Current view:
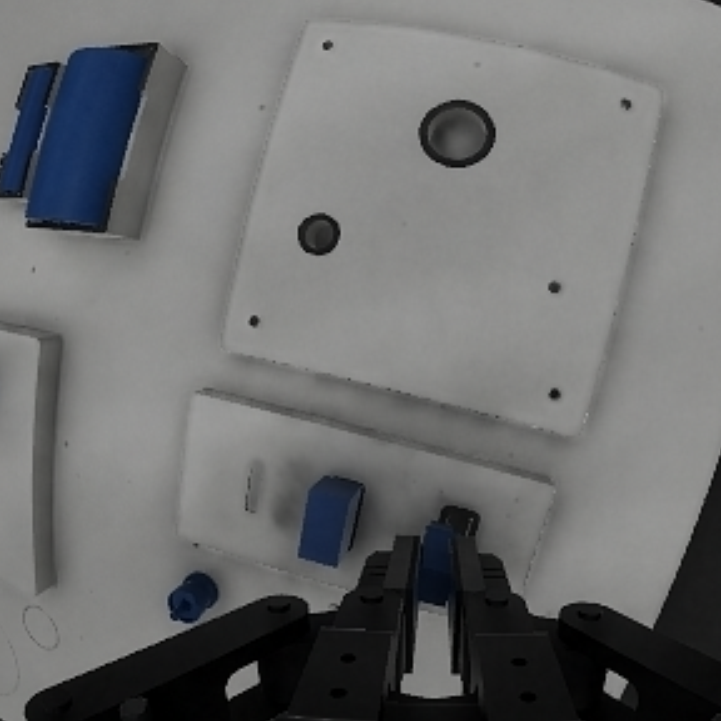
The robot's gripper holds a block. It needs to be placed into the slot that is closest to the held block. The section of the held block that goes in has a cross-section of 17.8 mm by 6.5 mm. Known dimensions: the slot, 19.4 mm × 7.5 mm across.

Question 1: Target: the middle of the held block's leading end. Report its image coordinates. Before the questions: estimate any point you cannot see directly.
(434, 549)

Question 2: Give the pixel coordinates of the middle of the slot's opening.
(452, 544)

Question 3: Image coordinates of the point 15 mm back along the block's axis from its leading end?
(433, 569)

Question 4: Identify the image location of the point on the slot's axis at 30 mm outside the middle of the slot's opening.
(445, 587)

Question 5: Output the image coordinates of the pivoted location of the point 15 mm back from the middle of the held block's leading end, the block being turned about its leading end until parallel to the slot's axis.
(429, 570)

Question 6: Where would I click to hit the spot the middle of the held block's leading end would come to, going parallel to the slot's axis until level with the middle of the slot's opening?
(434, 546)

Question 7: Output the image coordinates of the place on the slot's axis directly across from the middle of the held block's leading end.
(452, 547)

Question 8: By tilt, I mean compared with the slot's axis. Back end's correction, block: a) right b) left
b

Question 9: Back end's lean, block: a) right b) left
a

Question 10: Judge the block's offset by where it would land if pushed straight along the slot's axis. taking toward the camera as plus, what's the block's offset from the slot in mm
-1.8 mm

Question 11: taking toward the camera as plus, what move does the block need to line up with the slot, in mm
+1.8 mm

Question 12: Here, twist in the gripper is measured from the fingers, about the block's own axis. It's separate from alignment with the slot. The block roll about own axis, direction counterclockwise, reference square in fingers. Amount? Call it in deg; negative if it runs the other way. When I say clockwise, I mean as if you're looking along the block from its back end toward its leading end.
-14
